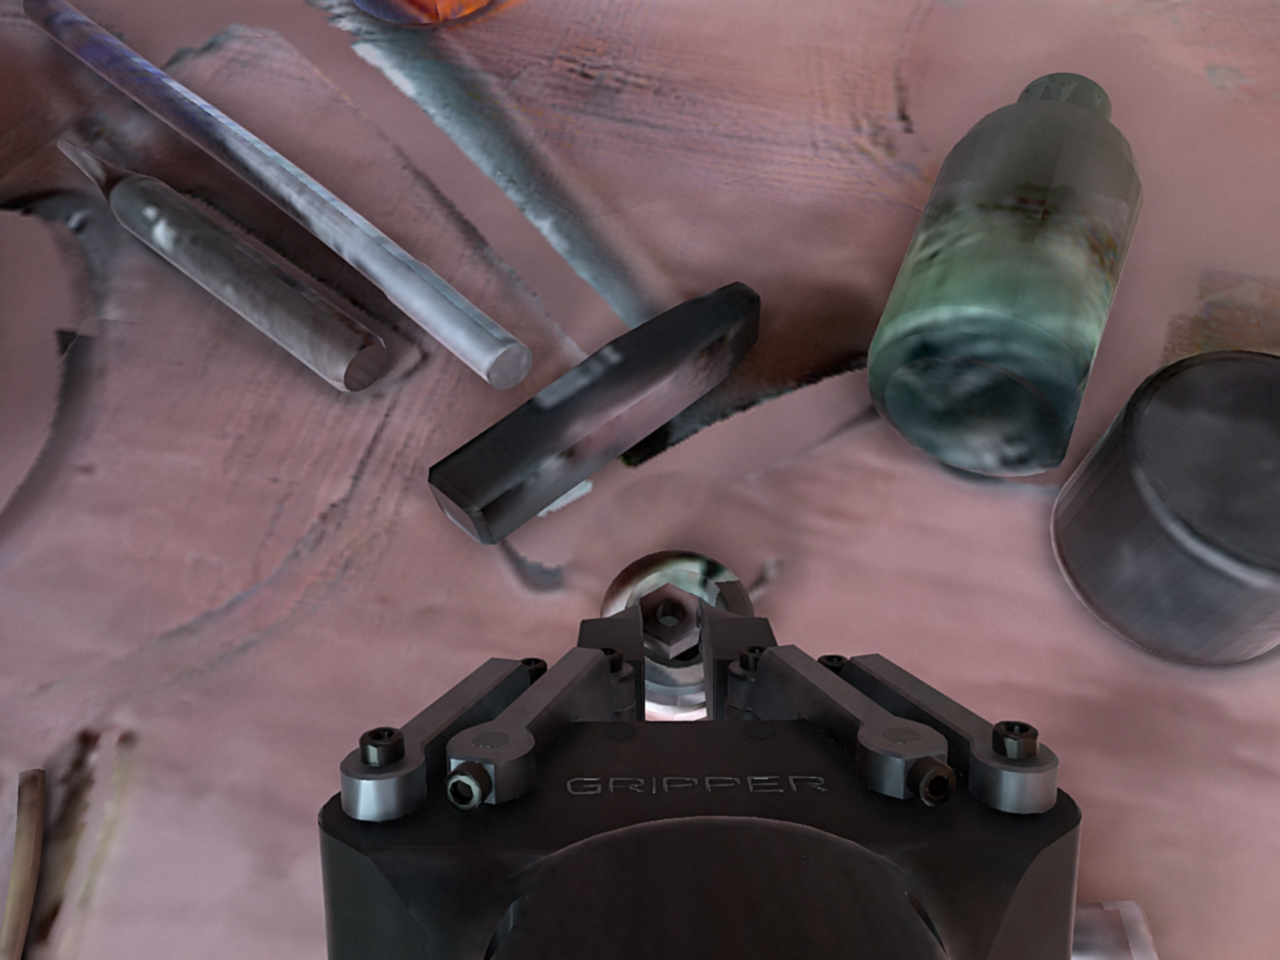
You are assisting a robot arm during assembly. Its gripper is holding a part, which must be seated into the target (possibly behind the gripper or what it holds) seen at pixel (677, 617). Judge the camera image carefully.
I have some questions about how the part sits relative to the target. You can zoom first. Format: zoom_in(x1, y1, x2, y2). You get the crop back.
zoom_in(530, 520, 770, 760)
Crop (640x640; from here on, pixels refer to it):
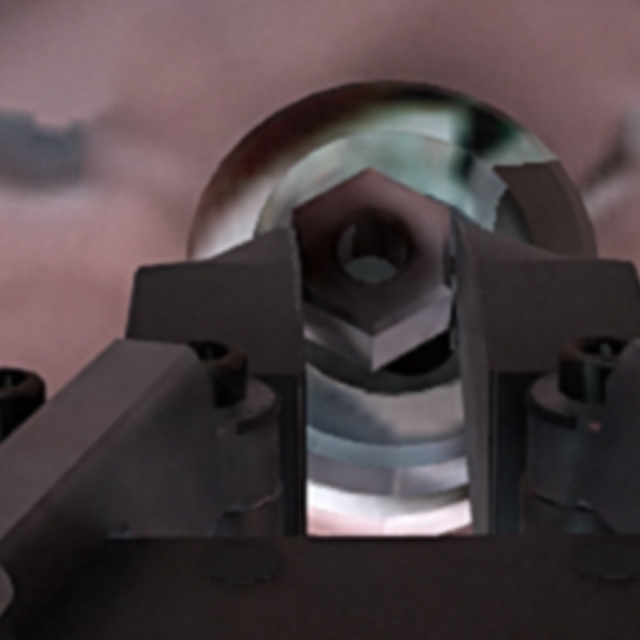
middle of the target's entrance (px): (393, 260)
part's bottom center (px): (369, 290)
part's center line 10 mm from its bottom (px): (371, 247)
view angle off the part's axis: 21.9 degrees
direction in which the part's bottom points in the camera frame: [0.01, 0.51, 0.86]
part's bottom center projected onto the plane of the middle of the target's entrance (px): (369, 291)
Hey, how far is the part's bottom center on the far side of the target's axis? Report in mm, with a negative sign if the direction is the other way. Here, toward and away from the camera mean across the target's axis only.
-3
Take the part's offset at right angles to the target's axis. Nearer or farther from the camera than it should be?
nearer
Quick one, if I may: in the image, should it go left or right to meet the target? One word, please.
right
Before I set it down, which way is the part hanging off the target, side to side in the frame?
Left
